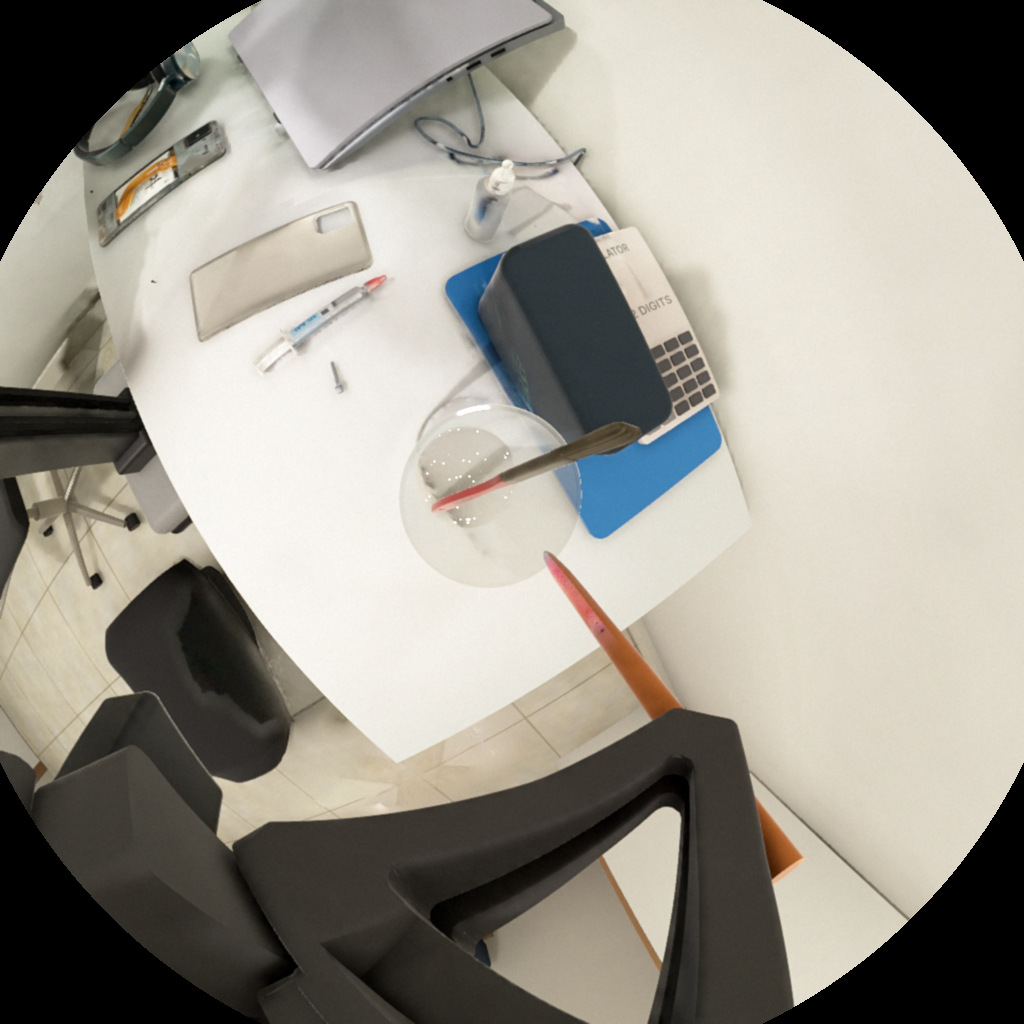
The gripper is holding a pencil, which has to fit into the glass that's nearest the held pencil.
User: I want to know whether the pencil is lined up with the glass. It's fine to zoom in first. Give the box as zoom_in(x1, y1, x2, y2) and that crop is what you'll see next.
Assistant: zoom_in(320, 310, 730, 720)
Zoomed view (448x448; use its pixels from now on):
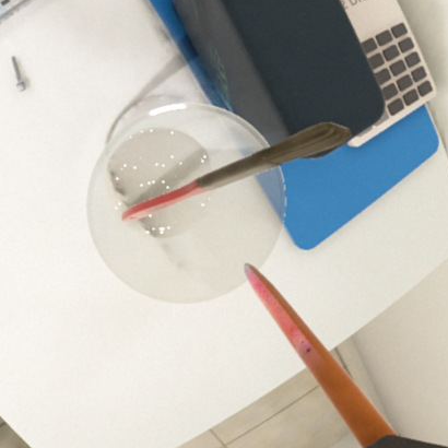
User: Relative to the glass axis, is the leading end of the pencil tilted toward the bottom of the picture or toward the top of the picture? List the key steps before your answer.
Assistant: Leading end at [246, 265]
50 mm back along its center line: [284, 315]
If it were straight, that would be at [294, 306]
The difference has a component of 7.5 px toward the bottom of the picture
At about 2.88 px/mm, that's 7.5 / 2.88 = 2.6 mm
Its back end leans asin(2.6 / 50) = 3° that way, so its leading end points toward the top of the picture
Final answer: up
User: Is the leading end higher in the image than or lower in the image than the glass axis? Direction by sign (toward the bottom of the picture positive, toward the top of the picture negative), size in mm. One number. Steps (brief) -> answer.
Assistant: Leading end at [246, 265], glass at [190, 206]
Gap along the axis ≈ 0.3 mm
Pushed straight in, it lands at [246, 264]
Its miss has a component of 61.1 px toward the bottom of the picture
Scale that way ≈ 2.37 px/mm
Offset = 61.1 / 2.37 = 25.8 mm
Final answer: 25.8
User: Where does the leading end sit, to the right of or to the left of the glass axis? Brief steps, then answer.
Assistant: Leading end at [246, 265], glass at [190, 206]
Gap along the axis ≈ 0.3 mm
Pushed straight in, it lands at [246, 264]
Its miss has a component of 55.7 px to the right
Scale that way ≈ 2.35 px/mm
Offset = 55.7 / 2.35 = 23.7 mm
Final answer: right
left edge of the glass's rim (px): [91, 210]
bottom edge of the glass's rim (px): [191, 299]
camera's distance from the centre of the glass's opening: 17.2 cm
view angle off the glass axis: 14°
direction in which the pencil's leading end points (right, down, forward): [-0.17, -0.23, 0.96]
